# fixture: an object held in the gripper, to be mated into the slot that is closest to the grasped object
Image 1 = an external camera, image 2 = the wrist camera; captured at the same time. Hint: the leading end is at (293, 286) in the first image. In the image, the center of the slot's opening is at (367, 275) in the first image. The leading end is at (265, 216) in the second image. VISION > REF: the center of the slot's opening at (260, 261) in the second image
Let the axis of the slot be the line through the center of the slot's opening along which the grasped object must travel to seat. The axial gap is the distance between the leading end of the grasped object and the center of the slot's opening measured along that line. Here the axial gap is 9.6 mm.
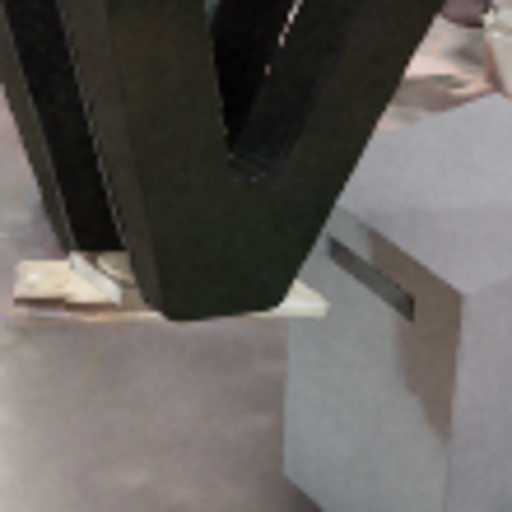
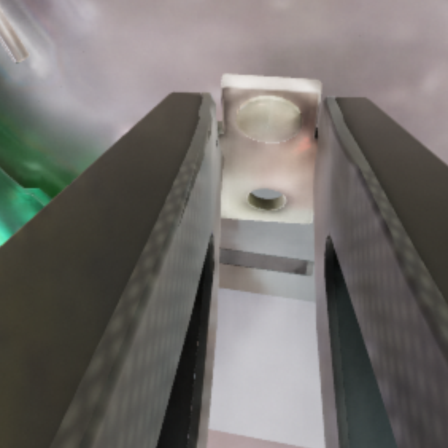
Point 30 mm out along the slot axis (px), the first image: (136, 370)
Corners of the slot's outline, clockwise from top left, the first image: (329, 235), (409, 295), (407, 317), (328, 257)
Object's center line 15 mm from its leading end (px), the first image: (179, 281)
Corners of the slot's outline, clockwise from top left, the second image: (217, 248), (308, 261), (305, 274), (212, 261)
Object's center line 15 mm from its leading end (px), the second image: (268, 147)
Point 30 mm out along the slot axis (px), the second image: (266, 70)
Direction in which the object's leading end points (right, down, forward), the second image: [-0.02, 0.67, 0.75]
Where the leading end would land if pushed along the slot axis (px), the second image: (263, 270)
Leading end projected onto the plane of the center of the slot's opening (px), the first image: (363, 258)
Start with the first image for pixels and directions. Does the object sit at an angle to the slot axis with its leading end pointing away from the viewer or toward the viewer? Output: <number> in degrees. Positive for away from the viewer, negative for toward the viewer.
13
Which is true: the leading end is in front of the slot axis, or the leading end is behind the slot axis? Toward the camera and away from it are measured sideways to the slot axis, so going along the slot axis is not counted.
In front
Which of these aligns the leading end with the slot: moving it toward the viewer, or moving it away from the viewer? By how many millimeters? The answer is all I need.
Away, 0.6 mm
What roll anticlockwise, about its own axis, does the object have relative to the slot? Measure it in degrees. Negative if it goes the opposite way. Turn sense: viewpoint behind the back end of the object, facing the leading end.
7
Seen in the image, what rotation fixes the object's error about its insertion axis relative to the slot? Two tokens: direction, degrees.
clockwise 7
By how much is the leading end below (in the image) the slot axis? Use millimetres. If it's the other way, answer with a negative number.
-2.0
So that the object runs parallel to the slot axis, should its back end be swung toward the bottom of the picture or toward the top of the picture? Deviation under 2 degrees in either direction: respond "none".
Down
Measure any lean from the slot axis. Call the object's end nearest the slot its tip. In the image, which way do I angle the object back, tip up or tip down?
Tip up
